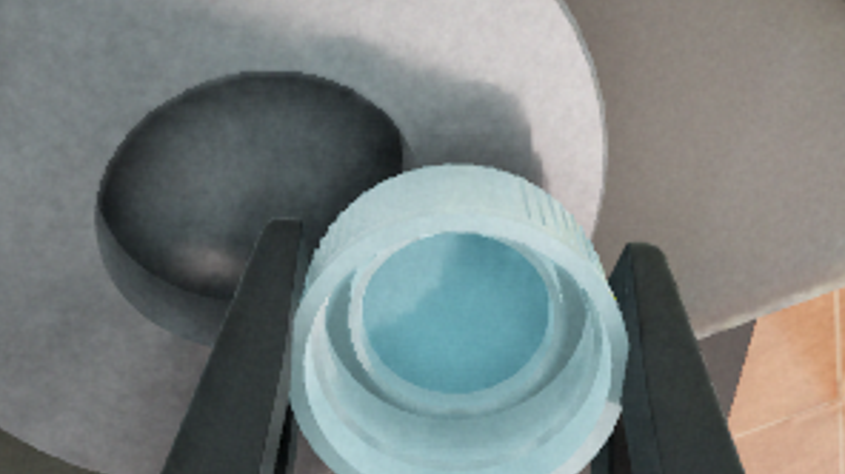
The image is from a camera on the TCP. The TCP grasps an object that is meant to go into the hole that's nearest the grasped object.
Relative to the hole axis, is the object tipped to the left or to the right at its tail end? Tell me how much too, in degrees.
left, 11°
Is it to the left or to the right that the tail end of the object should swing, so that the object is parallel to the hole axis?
right
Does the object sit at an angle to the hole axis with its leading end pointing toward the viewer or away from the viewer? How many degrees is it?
away, 13°
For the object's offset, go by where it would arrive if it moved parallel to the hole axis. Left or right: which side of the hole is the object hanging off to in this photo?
right
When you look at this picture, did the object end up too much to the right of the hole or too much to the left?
right
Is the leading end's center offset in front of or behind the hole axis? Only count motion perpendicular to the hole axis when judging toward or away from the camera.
behind
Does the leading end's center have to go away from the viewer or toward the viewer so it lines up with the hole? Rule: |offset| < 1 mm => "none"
toward
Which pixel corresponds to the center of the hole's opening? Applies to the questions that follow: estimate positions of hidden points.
x=265, y=221
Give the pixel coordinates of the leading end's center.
x=455, y=299
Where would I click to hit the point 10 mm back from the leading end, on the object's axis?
x=457, y=343
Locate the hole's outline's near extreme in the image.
x=207, y=79
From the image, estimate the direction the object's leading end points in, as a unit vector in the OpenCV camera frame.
[-0.03, -0.42, 0.91]
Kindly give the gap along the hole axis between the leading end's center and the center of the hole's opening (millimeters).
5.8 mm
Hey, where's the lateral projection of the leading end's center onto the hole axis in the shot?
x=273, y=251
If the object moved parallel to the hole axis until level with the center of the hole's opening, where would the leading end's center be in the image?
x=441, y=269
